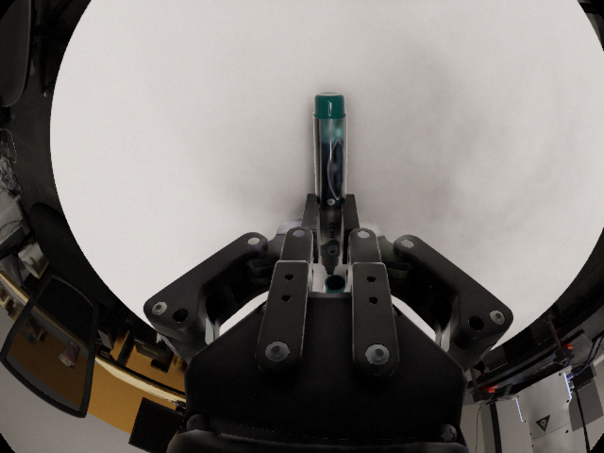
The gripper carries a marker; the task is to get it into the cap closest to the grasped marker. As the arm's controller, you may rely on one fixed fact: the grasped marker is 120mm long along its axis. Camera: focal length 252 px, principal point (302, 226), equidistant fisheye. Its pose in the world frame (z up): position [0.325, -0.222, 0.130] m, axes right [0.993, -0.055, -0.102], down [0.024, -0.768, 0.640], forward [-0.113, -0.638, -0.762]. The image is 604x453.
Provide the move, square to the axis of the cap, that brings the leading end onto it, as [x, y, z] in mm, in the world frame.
[3.8, 0.0, 1.9]
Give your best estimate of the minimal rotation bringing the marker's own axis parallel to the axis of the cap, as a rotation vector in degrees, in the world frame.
[-1, 0, -1]
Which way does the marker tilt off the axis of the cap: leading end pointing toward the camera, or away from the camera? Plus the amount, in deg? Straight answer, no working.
1° away
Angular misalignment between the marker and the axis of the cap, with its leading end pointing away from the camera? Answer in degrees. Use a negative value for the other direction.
+1
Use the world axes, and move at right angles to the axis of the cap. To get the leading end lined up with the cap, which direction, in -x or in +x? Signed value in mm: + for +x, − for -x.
+4
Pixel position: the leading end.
(330, 273)
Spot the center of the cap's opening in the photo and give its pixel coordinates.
(335, 282)
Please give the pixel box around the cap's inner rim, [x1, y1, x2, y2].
[326, 275, 345, 290]
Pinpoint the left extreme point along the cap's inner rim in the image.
(326, 282)
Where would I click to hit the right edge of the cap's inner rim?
(345, 283)
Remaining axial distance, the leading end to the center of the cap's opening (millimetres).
8 mm
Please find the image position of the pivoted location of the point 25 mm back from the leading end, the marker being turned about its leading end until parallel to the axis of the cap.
(331, 248)
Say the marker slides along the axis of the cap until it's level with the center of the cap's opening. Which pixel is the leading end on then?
(330, 280)
